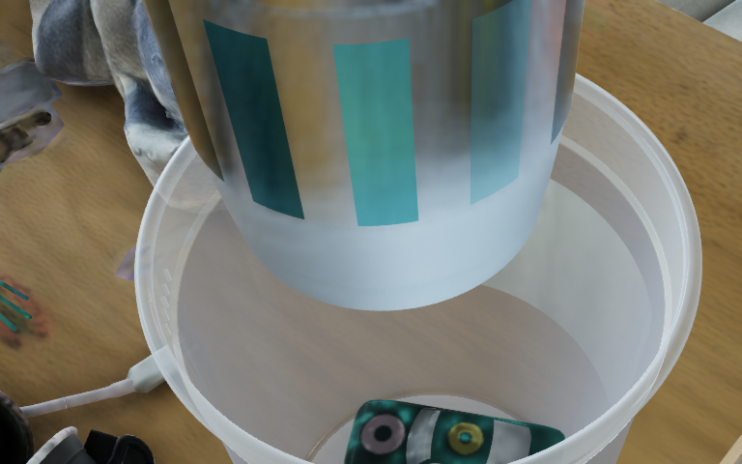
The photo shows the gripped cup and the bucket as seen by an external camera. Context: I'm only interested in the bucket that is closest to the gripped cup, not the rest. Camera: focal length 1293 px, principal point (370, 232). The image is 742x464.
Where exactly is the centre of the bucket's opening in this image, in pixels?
(413, 233)
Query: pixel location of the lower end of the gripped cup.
(387, 188)
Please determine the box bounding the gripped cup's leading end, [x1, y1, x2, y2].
[235, 79, 541, 314]
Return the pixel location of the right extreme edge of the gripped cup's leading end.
(540, 176)
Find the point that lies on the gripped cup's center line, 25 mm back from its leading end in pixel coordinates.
(380, 105)
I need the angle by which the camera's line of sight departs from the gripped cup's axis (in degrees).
40
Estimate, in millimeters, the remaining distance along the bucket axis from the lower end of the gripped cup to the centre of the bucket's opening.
2.1 mm
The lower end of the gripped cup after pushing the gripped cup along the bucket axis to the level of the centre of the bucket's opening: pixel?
(387, 194)
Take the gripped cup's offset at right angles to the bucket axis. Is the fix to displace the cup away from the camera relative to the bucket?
No
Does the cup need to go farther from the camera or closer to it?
Closer to the camera, by 10.7 mm.
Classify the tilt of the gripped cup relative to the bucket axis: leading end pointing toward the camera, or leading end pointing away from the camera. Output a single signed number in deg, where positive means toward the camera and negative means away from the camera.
1
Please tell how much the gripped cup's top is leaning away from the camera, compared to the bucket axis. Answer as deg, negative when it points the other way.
1
